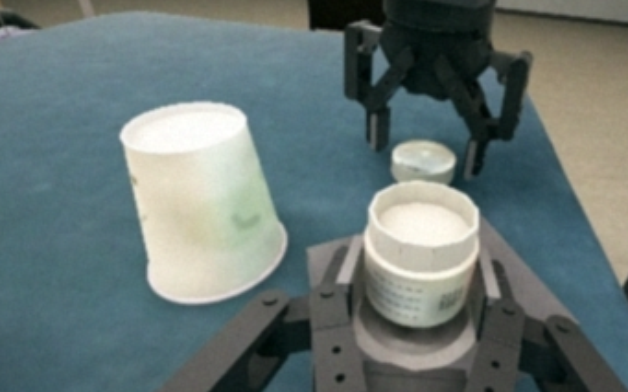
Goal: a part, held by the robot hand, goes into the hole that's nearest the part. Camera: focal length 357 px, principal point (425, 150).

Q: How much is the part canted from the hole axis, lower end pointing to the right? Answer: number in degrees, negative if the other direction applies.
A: 0.7
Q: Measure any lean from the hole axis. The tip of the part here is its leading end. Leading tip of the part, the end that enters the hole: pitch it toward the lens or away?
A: Away
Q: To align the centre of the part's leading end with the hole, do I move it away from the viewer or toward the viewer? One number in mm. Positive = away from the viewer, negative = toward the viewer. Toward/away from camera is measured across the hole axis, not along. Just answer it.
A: -5.6
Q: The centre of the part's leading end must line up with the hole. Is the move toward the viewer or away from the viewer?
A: toward
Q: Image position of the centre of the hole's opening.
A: (414, 298)
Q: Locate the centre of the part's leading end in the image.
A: (416, 284)
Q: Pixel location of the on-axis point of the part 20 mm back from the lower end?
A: (420, 252)
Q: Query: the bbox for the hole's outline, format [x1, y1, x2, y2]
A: [357, 255, 470, 354]
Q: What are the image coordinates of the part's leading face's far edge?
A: (421, 250)
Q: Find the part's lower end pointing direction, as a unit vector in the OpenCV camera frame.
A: [-0.09, 0.90, 0.43]
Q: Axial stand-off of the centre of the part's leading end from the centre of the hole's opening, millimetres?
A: 2.9 mm
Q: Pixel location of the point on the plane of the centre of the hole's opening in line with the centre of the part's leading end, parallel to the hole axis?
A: (416, 288)
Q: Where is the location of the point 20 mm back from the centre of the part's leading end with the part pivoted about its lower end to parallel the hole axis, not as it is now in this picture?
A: (420, 255)
